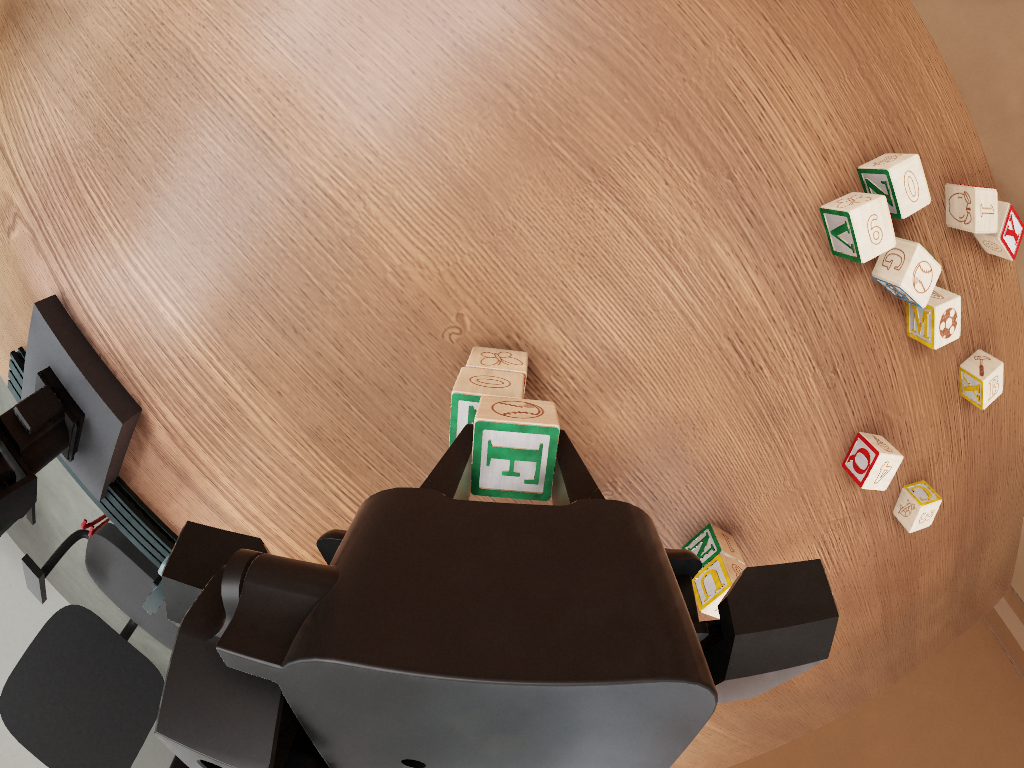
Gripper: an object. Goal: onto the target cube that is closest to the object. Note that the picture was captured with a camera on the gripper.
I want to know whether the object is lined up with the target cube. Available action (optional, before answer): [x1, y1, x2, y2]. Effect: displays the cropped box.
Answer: [400, 320, 640, 560]
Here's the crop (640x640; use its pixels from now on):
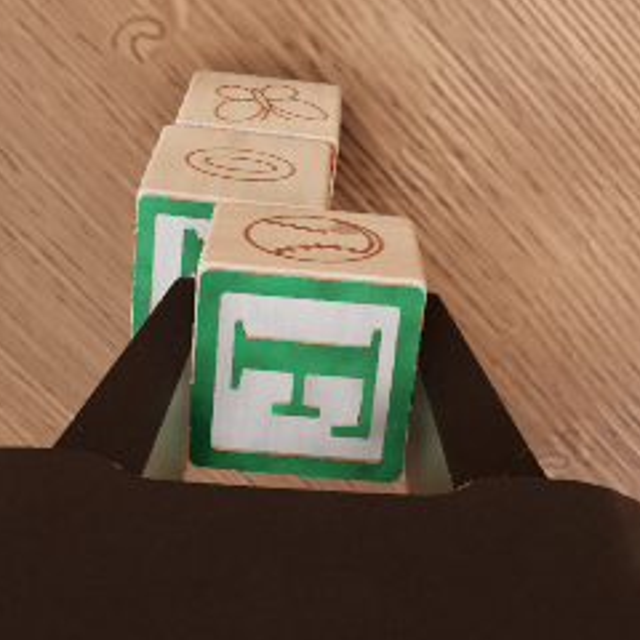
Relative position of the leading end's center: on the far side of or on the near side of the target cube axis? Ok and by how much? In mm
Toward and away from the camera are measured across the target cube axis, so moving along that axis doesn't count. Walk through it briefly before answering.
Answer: Leading end at (306, 297), target cube at (223, 287)
Gap along the axis ≈ 4.5 mm
Pushed straight on, it lands at (307, 283)
Its miss has a component of 16.7 px to the near side
Scale that way ≈ 5.49 px/mm
Offset = 16.7 / 5.49 = 3.0 mm
=> Near side, 3.0 mm
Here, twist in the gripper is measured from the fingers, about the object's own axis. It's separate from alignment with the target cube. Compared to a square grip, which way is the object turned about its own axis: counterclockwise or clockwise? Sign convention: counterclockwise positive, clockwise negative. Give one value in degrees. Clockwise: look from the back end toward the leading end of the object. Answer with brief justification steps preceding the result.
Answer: Across its leading end, its midline runs from (212, 289) to (400, 305)
Square in the fingers, that would run from (212, 291) to (400, 303)
So it's rolled about 1° clockwise
=> -1
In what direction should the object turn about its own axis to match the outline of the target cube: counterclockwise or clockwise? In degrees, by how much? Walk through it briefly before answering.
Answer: Across its leading end, its midline runs from (212, 289) to (400, 305)
Matched to the target cube, that would run from (212, 287) to (400, 308)
So it's rolled about 2° counterclockwise
=> Clockwise, 2°
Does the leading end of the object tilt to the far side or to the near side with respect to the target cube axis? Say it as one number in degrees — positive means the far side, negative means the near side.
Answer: 9
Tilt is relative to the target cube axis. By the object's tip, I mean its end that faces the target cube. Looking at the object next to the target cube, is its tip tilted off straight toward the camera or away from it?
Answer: Its tip is tilted off away from the camera.
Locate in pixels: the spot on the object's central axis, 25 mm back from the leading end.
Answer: (303, 366)
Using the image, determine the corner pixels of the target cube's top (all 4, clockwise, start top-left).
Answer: (137, 194), (325, 216), (304, 373), (130, 351)
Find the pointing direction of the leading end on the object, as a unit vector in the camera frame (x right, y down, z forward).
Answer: [0.02, -0.27, 0.96]
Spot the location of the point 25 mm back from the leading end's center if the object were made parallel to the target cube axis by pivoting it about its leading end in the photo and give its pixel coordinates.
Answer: (298, 390)
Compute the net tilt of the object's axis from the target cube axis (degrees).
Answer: 9°
